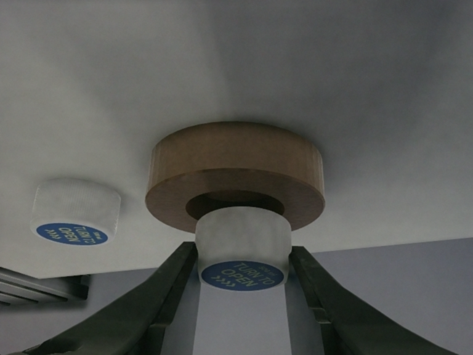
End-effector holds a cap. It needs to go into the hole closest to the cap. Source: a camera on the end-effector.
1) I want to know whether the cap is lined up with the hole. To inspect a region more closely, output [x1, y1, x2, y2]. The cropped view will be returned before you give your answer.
[140, 100, 370, 330]
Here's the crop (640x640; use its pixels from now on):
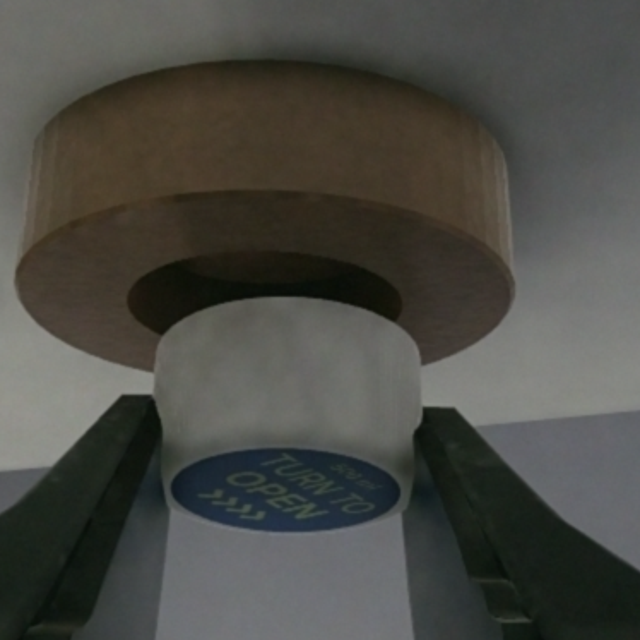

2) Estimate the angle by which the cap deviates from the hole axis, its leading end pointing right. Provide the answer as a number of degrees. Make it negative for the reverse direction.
0

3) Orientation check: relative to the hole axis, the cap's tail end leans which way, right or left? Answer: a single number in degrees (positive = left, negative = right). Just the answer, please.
0
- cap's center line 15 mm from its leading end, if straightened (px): (286, 490)
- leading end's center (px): (287, 360)
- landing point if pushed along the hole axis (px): (288, 322)

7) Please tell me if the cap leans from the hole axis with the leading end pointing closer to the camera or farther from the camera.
farther

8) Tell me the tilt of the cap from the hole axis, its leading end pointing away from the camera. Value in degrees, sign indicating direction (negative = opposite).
7
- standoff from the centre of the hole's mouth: 4.7 mm
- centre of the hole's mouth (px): (264, 307)

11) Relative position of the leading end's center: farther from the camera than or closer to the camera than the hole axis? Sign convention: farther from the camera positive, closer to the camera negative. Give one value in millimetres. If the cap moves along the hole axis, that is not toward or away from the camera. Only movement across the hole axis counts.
4.3

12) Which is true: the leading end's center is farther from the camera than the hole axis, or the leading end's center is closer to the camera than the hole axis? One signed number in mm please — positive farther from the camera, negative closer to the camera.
4.3
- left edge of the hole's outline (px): (127, 305)
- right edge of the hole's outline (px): (402, 309)
